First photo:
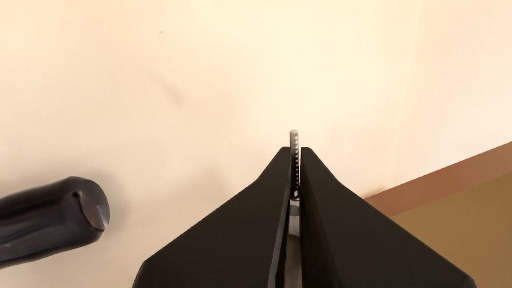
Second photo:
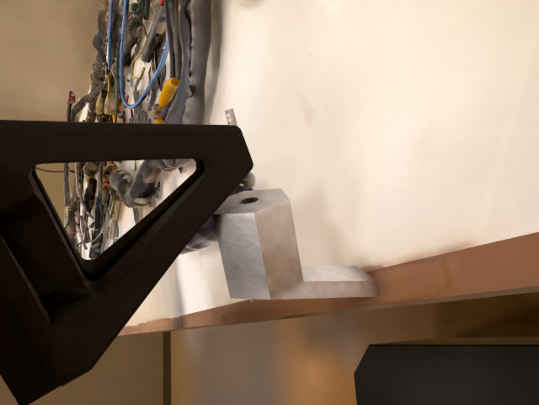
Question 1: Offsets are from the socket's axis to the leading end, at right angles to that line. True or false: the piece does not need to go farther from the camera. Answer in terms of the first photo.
True
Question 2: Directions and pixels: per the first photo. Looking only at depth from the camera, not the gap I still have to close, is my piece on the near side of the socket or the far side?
It's on the far side.
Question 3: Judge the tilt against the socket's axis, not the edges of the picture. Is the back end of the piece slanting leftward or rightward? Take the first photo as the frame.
It slants leftward.
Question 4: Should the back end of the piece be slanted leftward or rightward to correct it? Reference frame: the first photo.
It should be slanted rightward.
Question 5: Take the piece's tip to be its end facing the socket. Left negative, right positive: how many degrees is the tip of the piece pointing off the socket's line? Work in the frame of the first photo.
5°
